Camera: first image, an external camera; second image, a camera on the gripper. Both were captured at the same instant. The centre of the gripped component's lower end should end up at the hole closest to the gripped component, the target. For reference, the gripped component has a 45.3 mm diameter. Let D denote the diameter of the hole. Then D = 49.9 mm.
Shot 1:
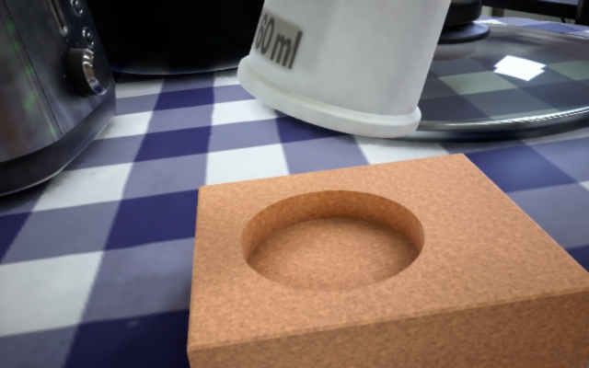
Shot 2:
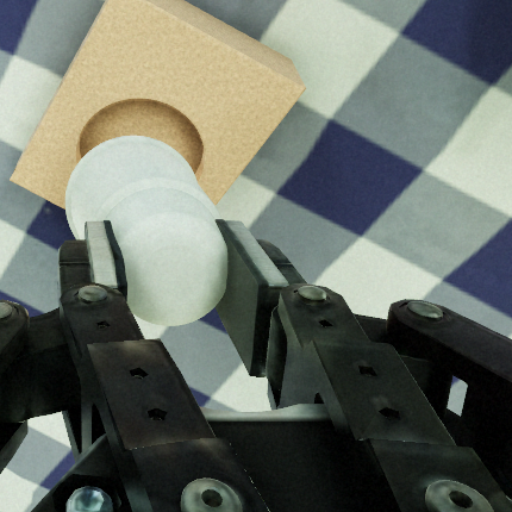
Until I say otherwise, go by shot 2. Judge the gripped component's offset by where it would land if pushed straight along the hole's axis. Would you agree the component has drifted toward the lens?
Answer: Yes
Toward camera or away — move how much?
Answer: 2 mm away from the camera.
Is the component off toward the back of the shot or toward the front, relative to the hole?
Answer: Toward the front
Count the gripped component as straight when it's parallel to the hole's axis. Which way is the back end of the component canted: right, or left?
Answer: It's canted right.
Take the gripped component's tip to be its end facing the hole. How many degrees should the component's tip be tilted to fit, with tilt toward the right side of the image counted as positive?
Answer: 10°
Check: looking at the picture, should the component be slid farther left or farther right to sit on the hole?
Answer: Farther right
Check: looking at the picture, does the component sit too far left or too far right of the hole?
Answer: Too far left
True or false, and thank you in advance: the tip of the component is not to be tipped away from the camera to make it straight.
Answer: True
